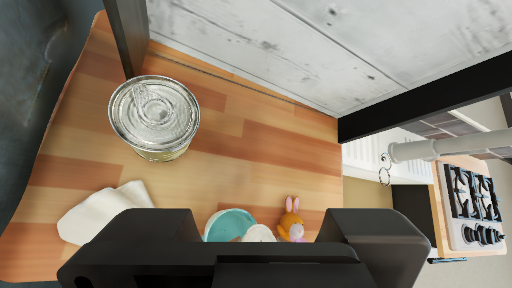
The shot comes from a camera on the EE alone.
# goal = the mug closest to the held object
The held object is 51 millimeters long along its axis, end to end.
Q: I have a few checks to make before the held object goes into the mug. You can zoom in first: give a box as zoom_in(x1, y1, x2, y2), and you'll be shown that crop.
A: zoom_in(180, 138, 330, 288)
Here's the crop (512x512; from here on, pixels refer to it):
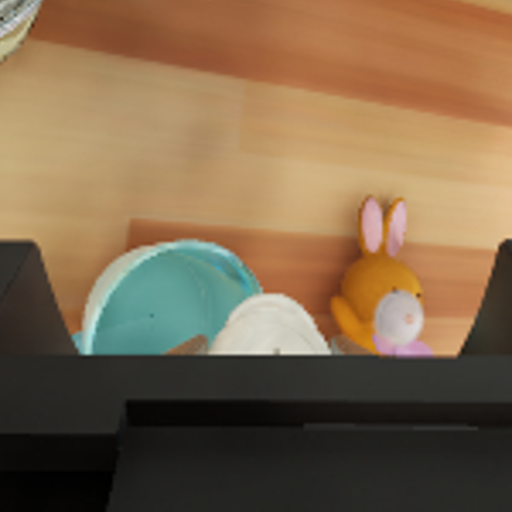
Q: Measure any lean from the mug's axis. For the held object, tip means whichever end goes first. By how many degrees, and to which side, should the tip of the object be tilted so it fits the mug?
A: 25° to the left
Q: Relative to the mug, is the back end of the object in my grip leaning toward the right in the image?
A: No
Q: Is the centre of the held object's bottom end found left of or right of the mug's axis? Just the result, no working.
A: right
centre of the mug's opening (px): [183, 342]
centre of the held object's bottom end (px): [269, 347]
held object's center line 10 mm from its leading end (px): [269, 352]
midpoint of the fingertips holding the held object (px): [264, 350]
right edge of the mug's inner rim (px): [266, 332]
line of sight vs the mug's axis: 23°
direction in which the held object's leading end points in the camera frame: [0.02, 0.34, 0.94]
